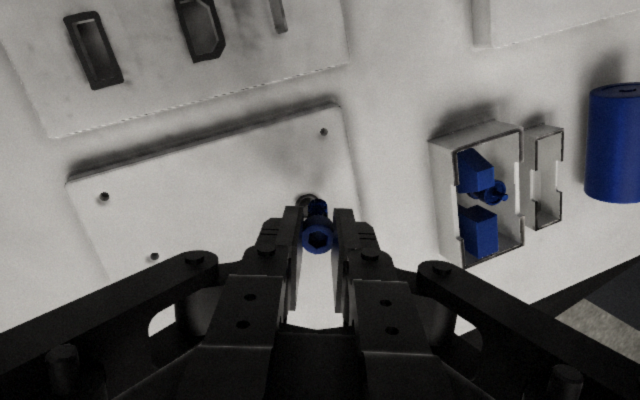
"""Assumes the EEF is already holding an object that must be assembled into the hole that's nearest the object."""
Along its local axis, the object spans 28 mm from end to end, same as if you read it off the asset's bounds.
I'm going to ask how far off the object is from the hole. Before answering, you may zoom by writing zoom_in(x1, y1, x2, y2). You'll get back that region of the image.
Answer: zoom_in(270, 150, 370, 250)
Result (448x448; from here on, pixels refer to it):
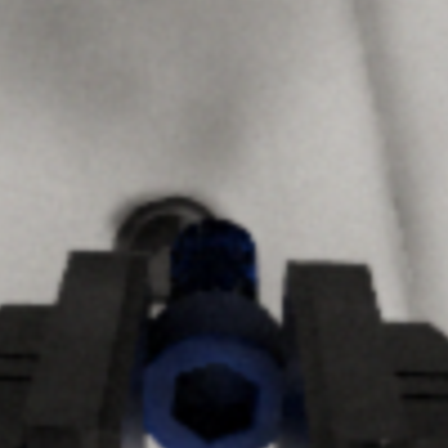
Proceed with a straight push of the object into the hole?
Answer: No. Swing the object's tail end 18 deg right and 5 deg up in the image, pivoting on its leading end. Shift the object 2 mm left and 3 mm down in the image. Then guide it straight in.
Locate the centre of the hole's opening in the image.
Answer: [168, 251]
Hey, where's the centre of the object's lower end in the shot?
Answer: [213, 254]
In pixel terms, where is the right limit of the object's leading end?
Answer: [257, 255]
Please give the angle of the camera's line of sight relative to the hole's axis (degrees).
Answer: 26 deg
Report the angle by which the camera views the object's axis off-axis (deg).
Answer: 25 deg
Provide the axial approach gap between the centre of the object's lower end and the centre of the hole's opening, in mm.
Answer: 10 mm
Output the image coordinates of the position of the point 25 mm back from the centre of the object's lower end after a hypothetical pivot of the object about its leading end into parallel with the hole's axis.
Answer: [309, 354]
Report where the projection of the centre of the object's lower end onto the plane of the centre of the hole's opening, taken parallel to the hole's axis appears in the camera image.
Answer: [183, 222]
